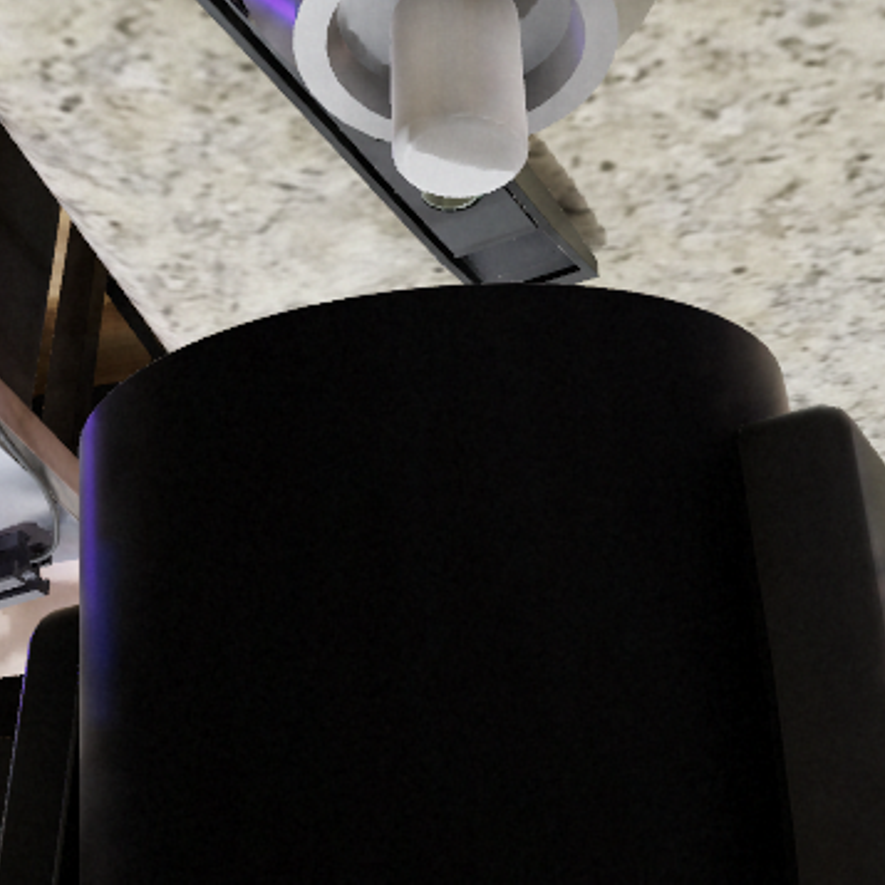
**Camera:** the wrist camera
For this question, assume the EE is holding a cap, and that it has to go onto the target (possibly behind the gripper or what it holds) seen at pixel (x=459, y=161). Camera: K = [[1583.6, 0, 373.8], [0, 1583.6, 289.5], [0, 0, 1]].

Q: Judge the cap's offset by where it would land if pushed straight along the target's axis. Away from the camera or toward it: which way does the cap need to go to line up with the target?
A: away
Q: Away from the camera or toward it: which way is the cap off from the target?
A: toward
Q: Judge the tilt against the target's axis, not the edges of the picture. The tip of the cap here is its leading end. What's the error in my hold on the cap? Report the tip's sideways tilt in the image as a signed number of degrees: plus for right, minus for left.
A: -4°
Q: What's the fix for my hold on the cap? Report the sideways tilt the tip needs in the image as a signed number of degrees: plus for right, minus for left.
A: 4°
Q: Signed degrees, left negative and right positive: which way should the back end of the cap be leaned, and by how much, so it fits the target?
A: -4°
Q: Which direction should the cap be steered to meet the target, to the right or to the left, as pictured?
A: It should be steered to the right.
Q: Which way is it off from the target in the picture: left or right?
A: Left
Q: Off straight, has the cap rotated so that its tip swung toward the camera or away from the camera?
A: Toward the camera
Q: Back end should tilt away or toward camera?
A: toward
